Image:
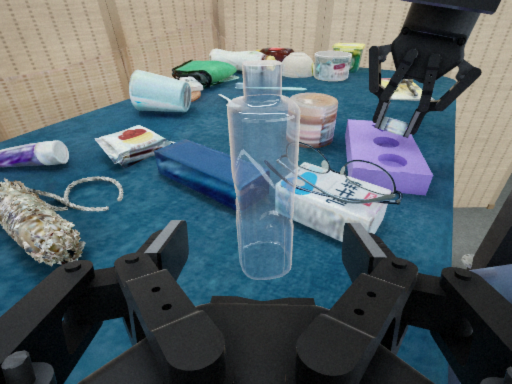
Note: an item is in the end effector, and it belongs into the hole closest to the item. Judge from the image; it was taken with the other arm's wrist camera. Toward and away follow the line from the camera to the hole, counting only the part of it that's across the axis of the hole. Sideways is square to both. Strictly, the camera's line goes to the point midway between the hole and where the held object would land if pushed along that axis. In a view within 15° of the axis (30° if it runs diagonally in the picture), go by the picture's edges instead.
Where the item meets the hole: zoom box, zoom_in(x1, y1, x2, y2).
zoom_in(340, 80, 440, 180)
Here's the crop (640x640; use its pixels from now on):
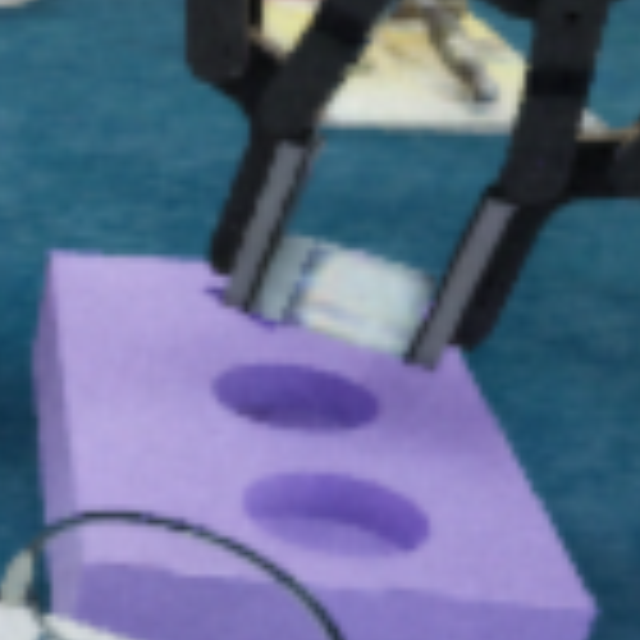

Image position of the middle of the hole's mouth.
(294, 396)

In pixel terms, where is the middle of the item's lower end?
(326, 335)

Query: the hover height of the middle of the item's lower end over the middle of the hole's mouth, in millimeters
14.3

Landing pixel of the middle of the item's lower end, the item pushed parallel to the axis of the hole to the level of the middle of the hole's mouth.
(310, 394)

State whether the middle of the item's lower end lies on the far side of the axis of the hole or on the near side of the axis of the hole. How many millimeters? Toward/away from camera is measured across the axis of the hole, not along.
Can't tell exactly from this view: somewhere between 1.0 mm to the near side and 15.0 mm to the far side. A closer look or another angle would help.

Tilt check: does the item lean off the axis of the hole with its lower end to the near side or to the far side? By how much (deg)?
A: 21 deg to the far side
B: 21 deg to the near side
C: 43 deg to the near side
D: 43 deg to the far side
B

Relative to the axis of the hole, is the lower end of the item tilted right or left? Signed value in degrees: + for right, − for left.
-9
